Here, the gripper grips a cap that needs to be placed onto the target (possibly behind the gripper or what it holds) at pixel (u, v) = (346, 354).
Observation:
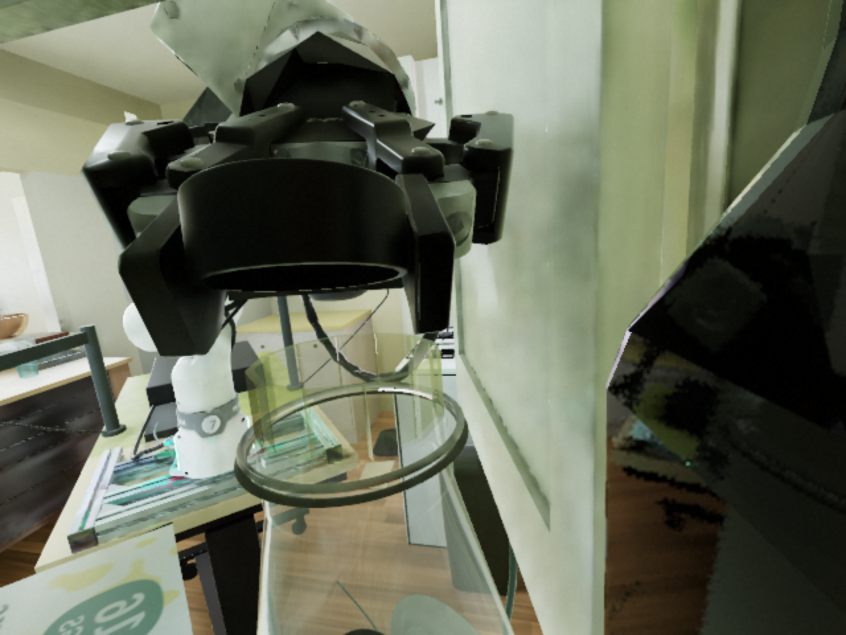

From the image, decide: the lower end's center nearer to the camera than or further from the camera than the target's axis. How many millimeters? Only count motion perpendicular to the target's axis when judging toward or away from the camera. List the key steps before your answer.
Lower end at (306, 281), target at (346, 354)
Gap along the axis ≈ 12.8 mm
Pushed straight on, it lands at (315, 347)
Its miss has a component of 11.6 px further from the camera
Scale that way ≈ 1.38 px/mm
Offset = 11.6 / 1.38 = 8.4 mm
So: 8.4 mm further
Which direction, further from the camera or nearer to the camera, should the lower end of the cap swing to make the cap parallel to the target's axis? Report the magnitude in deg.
12 deg further
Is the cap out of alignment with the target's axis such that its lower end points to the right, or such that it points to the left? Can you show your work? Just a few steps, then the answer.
Lower end at (306, 281)
10 mm back along its center line: (303, 228)
If it were straight, that would be at (299, 226)
The difference has a component of 3.5 px to the right
At about 5.62 px/mm, that's 3.5 / 5.62 = 0.6 mm
Its rear end leans asin(0.6 / 10) = 3° that way, so its lower end points to the left
So: Left
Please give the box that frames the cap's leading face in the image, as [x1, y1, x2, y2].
[188, 265, 408, 292]
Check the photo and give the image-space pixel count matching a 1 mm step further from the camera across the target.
1.5
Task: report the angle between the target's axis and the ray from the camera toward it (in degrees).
74
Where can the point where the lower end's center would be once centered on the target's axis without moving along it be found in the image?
(337, 282)
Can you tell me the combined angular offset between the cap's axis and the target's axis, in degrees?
12
